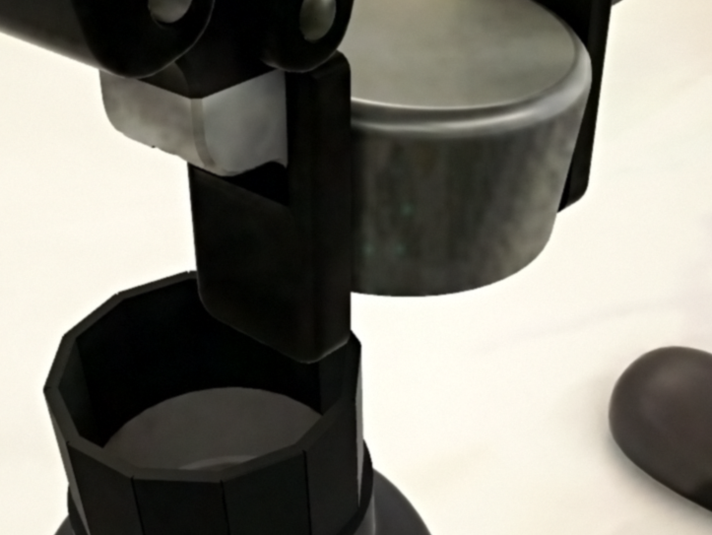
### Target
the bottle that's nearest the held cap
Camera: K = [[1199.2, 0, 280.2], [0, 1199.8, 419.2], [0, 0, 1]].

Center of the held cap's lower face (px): [372, 193]
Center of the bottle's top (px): [203, 365]
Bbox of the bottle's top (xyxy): [44, 268, 360, 481]
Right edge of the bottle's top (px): [362, 352]
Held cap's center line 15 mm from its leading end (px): [388, 92]
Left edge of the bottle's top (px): [44, 378]
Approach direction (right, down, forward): [0.07, 0.71, 0.70]
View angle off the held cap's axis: 60 degrees

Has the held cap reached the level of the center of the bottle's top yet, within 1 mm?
No
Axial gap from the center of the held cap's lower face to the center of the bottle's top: 14 mm
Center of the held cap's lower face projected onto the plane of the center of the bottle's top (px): [374, 275]

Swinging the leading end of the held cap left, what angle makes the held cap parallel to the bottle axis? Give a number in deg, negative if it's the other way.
-9

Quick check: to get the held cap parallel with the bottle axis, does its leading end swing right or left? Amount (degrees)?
9 degrees right

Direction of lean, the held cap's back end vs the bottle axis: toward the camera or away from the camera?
Away

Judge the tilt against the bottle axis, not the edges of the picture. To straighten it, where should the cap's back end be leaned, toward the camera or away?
It should be leaned toward the camera.

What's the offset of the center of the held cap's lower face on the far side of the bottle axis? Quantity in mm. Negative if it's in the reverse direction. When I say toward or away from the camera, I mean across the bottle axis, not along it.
17
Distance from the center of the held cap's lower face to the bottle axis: 30 mm
